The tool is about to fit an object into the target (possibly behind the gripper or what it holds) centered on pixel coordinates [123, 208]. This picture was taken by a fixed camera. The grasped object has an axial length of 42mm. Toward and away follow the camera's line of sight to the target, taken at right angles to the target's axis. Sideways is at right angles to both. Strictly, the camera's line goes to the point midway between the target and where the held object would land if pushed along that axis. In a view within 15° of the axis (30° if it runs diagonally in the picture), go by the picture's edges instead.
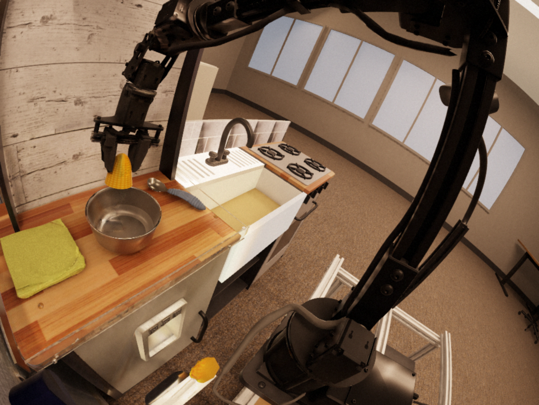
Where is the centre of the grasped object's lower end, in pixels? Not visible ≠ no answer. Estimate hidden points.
(118, 182)
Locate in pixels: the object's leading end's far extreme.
(118, 177)
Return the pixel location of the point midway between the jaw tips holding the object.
(119, 168)
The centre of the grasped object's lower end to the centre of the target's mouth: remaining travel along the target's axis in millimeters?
37 mm
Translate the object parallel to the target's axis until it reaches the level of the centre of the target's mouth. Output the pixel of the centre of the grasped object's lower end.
(118, 204)
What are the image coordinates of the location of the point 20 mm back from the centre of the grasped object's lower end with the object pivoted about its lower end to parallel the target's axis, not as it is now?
(119, 170)
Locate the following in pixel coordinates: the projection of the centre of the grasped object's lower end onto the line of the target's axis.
(123, 186)
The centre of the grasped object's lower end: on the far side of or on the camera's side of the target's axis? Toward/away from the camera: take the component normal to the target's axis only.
far side
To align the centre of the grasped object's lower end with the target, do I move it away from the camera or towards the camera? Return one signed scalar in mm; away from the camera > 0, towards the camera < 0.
-10
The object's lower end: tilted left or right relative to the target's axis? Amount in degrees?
left, 6 deg
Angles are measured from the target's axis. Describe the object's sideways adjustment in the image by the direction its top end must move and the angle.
Left, 6°
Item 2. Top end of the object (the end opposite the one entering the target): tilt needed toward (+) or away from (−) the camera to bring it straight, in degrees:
11°
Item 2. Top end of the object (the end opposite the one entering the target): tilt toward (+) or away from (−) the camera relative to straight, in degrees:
-11°
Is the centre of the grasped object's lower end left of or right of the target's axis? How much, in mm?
left, 7 mm
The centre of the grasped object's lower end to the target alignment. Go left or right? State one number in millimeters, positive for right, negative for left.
+7
